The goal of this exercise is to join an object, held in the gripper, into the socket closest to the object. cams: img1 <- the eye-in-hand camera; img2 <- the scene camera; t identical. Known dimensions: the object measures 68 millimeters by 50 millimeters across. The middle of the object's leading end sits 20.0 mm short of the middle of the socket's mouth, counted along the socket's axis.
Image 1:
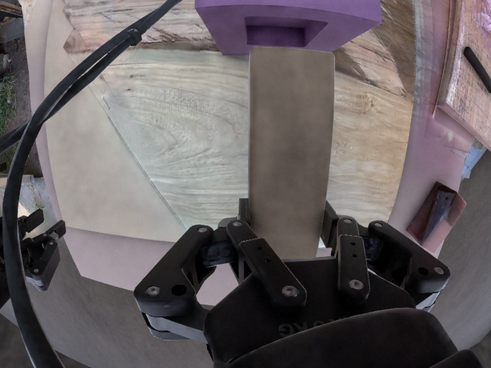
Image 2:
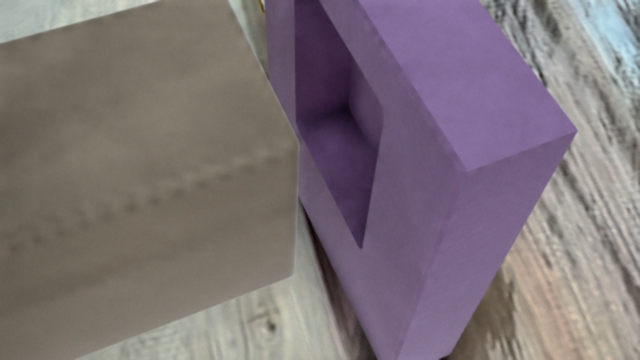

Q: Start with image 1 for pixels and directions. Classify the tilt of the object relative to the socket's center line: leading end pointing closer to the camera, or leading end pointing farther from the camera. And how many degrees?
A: Farther, 0.6°
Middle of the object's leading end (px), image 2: [263, 142]
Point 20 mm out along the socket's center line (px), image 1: [280, 59]
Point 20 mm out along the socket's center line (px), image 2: [261, 142]
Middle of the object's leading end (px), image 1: [284, 58]
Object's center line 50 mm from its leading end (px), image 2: [69, 206]
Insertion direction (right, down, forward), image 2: [0.92, -0.33, 0.23]
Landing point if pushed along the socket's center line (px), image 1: [284, 33]

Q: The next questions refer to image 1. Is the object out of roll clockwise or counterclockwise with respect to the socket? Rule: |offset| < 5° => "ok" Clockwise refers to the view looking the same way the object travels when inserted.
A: ok

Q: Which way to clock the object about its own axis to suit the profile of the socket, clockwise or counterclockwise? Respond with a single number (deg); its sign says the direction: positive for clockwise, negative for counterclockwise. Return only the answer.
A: -1.4
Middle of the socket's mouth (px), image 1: [280, 34]
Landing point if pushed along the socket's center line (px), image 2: [334, 118]
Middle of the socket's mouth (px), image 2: [330, 119]

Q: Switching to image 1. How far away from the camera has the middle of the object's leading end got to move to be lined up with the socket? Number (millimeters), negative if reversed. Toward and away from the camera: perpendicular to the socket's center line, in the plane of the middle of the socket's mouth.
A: 2.8

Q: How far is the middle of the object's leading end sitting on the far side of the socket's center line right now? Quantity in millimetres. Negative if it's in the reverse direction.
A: -2.8
